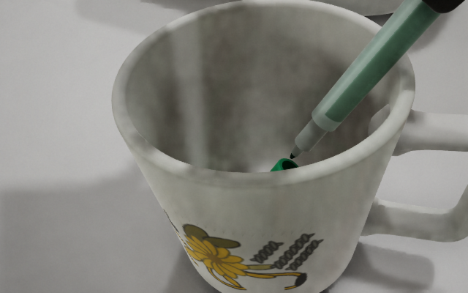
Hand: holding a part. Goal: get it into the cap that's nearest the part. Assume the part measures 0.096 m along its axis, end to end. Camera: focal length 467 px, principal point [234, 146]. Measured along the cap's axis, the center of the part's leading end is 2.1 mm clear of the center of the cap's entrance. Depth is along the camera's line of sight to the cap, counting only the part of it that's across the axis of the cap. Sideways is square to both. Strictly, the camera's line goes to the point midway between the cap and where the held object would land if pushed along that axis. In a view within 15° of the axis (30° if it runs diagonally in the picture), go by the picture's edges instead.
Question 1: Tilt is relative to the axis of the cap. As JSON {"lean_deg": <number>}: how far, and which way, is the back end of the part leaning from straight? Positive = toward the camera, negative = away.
{"lean_deg": 1.6}

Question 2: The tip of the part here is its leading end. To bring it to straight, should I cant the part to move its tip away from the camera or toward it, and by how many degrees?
Tip toward the camera, 1.6°

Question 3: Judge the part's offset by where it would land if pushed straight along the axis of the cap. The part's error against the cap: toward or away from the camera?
Away

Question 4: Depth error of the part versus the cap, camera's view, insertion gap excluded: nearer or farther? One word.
farther

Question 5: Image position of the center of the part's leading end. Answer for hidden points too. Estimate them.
[290, 158]

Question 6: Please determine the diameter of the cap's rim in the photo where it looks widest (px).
20 px

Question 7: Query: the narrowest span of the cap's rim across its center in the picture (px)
11 px

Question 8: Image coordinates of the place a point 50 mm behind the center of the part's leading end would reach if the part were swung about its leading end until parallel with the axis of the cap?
[378, 56]

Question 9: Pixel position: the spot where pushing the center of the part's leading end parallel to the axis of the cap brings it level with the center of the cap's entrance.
[287, 161]
